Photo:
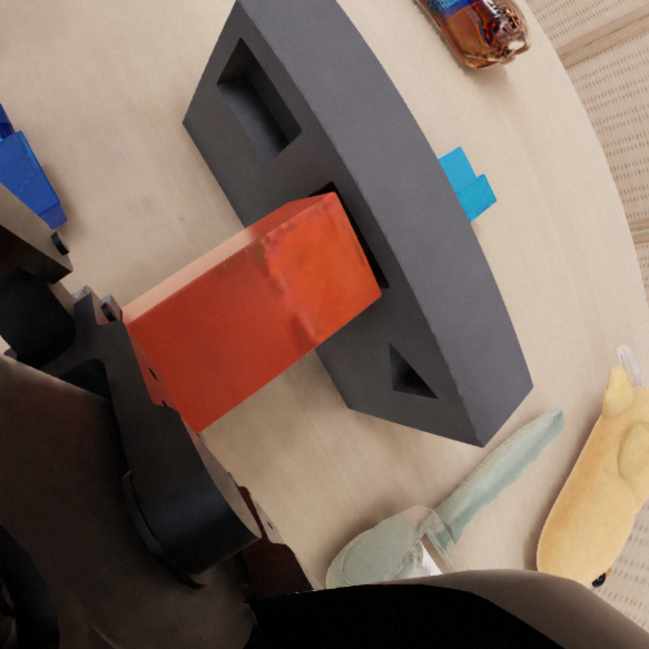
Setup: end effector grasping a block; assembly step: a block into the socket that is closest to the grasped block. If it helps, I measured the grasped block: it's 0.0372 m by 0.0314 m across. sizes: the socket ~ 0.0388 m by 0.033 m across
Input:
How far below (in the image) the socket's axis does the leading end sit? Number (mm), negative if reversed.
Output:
-0.1

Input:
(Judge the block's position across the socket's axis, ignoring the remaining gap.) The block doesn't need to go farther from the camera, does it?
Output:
Yes, it does.

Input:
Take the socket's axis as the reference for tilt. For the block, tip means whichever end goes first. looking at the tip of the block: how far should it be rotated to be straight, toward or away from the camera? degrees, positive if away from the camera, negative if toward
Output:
+3°

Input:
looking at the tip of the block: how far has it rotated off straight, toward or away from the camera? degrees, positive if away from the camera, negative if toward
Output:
-3°

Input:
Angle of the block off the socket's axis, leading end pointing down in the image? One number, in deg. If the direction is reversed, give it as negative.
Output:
-2

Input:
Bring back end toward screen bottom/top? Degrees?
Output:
Toward screen top, 2°

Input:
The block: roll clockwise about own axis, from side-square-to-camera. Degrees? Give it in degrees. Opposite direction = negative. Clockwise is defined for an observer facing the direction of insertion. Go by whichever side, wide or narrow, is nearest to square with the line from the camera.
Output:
+17

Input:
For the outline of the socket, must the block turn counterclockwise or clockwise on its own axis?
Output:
counterclockwise

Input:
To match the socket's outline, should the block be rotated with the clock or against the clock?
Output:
against
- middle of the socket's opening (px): (336, 243)
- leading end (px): (335, 244)
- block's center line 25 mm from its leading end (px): (277, 283)
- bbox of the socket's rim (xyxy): [290, 180, 390, 294]
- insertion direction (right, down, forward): [0.80, -0.52, 0.30]
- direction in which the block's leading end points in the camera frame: [0.80, -0.55, 0.25]
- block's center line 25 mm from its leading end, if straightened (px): (277, 280)
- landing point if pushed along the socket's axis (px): (340, 241)
